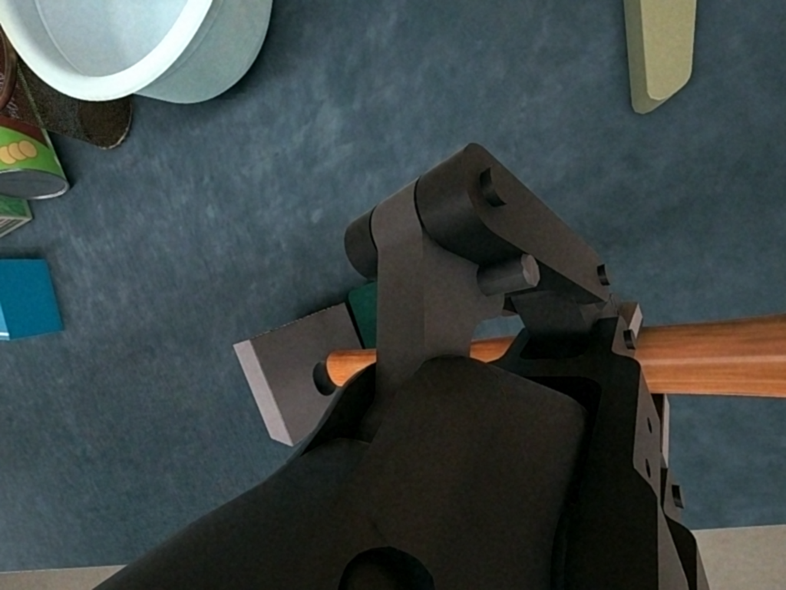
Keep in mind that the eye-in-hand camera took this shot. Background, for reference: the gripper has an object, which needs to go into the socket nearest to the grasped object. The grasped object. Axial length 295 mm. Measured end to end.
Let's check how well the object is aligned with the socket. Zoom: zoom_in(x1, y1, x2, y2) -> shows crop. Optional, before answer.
zoom_in(280, 320, 380, 420)
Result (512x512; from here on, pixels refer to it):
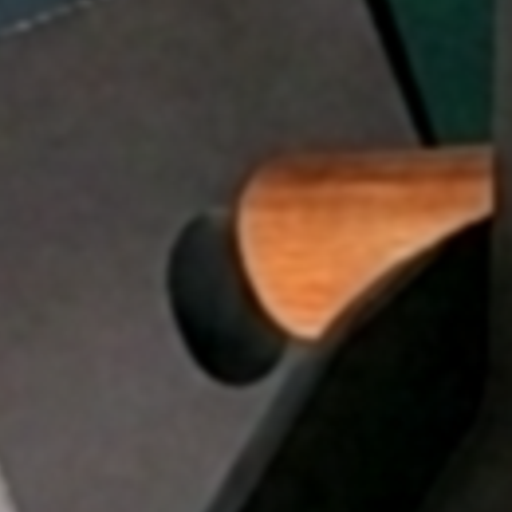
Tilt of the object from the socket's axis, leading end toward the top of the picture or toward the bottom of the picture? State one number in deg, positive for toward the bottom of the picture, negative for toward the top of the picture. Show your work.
Leading end at (295, 245)
20 mm back along its center line: (367, 242)
If it were straight, that would be at (365, 241)
The difference has a component of 1.2 px toward the bottom of the picture
At about 6.93 px/mm, that's 1.2 / 6.93 = 0.2 mm
Its tail end leans asin(0.2 / 20) = 1° that way, so its leading end points toward the top of the picture
Answer: -1
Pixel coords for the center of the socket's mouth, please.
(231, 297)
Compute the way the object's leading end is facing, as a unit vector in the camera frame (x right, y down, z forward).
[-0.67, 0.20, 0.71]
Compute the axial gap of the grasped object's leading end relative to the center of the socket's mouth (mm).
19.1
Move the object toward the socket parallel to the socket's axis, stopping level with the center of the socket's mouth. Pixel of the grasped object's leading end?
(235, 249)
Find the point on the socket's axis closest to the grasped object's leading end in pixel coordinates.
(291, 296)
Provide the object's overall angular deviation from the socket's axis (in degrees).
1
